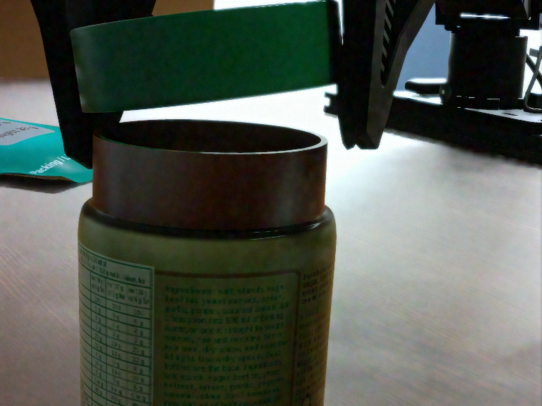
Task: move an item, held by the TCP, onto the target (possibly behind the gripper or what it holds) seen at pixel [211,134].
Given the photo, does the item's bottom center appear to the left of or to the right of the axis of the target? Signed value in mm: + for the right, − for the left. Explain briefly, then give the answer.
Bottom at (214, 96), target at (211, 134)
Gap along the axis ≈ 9.6 mm
Pushed straight on, it lands at (213, 134)
Its miss has a component of 2.1 px to the right
Scale that way ≈ 3.96 px/mm
Offset = 2.1 / 3.96 = 0.5 mm
Final answer: 0.5
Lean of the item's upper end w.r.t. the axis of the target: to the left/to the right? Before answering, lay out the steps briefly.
Bottom at (214, 96)
20 mm back along its center line: (205, 16)
If it were straight, that would be at (217, 15)
The difference has a component of 12.2 px to the left
At about 4.03 px/mm, that's 12.2 / 4.03 = 3.0 mm
Its upper end leans asin(3.0 / 20) = 9° that way, so its bottom points to the right
Final answer: left
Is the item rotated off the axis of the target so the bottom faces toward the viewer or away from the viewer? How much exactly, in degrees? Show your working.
If it were straight, the item would be seen about 84° from end-on
It's seen about 88° from end-on
Its upper end leans 88 - 84 = 4° away from the viewer, so its bottom points toward the viewer
Final answer: toward, 4°
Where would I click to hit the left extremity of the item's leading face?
(83, 111)
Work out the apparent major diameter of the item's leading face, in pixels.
266 px
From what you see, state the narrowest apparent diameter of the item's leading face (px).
11 px
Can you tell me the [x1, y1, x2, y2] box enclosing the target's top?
[93, 118, 328, 154]
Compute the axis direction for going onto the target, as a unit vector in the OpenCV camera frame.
[-0.04, 0.98, 0.21]
